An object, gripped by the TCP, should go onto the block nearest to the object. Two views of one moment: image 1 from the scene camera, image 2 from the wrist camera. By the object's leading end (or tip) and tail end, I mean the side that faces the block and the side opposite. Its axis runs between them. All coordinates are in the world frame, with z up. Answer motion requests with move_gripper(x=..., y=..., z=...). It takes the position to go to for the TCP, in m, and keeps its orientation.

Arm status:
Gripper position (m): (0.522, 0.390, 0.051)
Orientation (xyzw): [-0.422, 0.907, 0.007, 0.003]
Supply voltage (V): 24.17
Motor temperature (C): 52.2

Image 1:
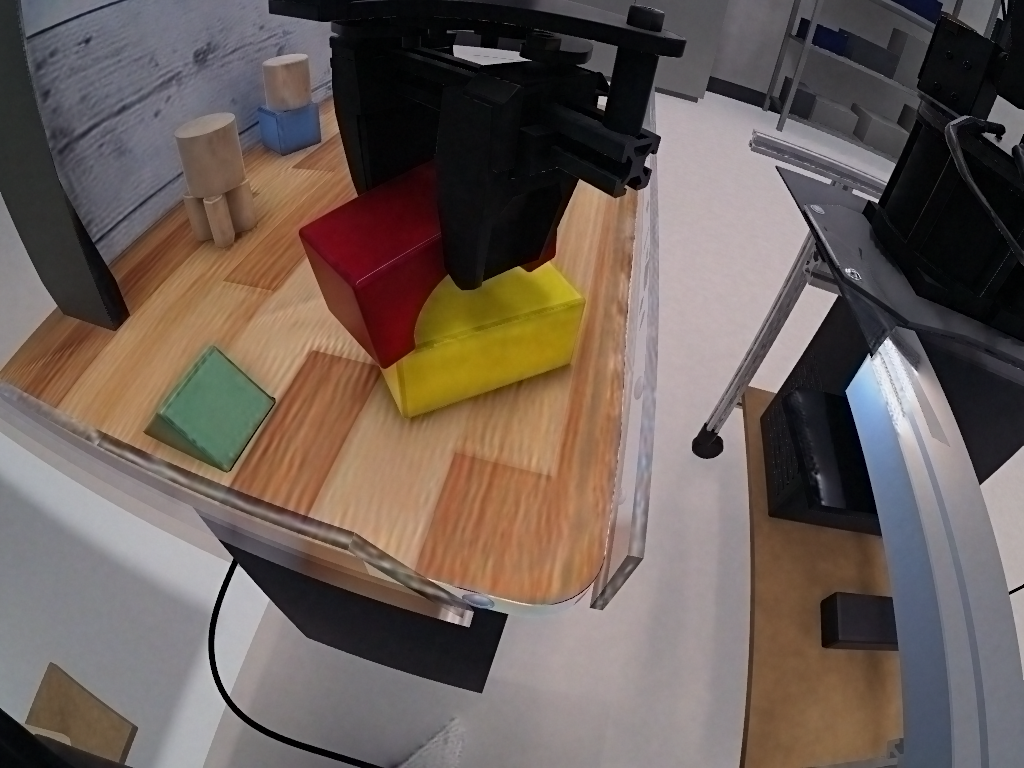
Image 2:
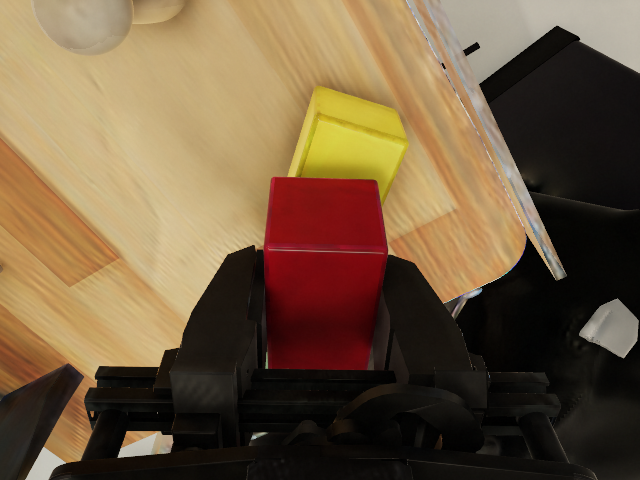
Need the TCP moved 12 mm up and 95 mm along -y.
move_gripper(x=0.522, y=0.295, z=0.063)

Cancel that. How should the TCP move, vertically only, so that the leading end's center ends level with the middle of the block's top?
move_gripper(x=0.522, y=0.390, z=0.044)
